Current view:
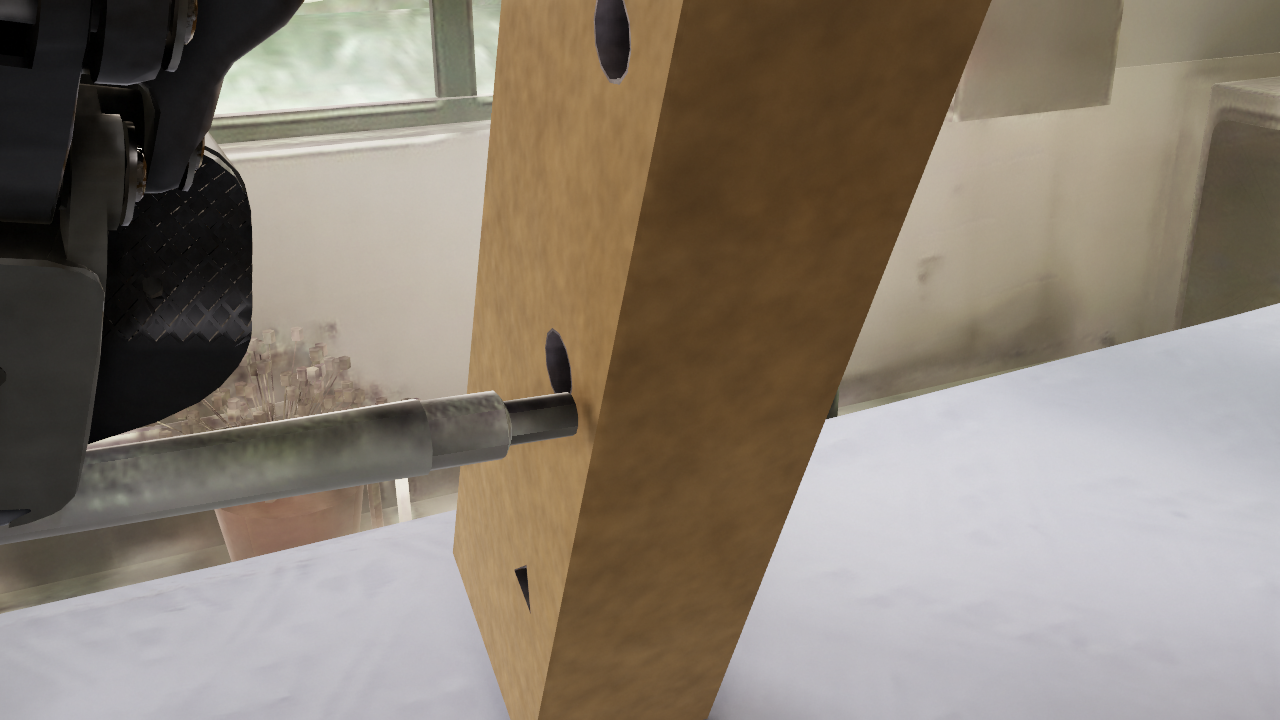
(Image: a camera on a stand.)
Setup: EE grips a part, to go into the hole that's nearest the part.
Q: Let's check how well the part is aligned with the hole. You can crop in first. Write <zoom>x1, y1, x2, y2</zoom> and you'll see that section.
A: <zoom>310, 270, 680, 640</zoom>
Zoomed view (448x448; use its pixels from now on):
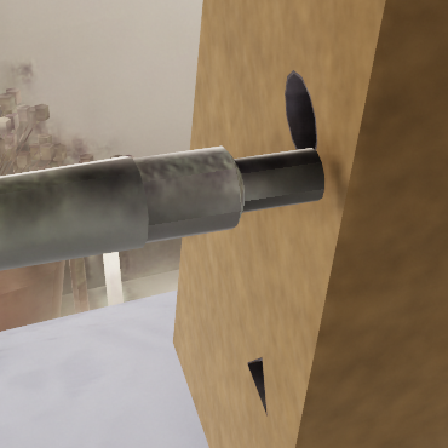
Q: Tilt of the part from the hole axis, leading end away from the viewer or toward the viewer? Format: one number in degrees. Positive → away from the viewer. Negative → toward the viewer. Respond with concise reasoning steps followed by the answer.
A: If it were straight, the part would be seen about 72° from end-on
It's seen about 70° from end-on
Its back end leans 72 - 70 = 2° toward the viewer, so its leading end points away from the viewer
Final answer: 2
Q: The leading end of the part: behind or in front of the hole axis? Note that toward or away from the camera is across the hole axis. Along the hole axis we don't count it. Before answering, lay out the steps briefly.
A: Leading end at (315, 174), hole at (300, 117)
Gap along the axis ≈ 1.9 mm
Pushed straight in, it lands at (330, 171)
Its miss has a component of 19.7 px toward the viewer
Scale that way ≈ 2.67 px/mm
Offset = 19.7 / 2.67 = 7.4 mm
Final answer: in front
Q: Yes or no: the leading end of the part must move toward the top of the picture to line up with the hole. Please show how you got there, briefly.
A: Leading end at (315, 174), hole at (300, 117)
Gap along the axis ≈ 1.9 mm
Pushed straight in, it lands at (330, 171)
Its miss has a component of 58.3 px toward the bottom of the picture
Scale that way ≈ 8.73 px/mm
Offset = 58.3 / 8.73 = 6.7 mm
Final answer: yes
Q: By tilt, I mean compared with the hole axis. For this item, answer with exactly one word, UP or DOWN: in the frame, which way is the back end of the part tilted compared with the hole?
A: UP
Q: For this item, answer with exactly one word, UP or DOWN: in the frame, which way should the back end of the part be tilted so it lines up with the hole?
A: DOWN
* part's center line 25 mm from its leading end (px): (94, 207)
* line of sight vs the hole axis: 73 deg
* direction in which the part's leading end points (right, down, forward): [0.91, -0.12, 0.40]
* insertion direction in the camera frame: [0.92, -0.17, 0.36]
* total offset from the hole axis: 10.0 mm
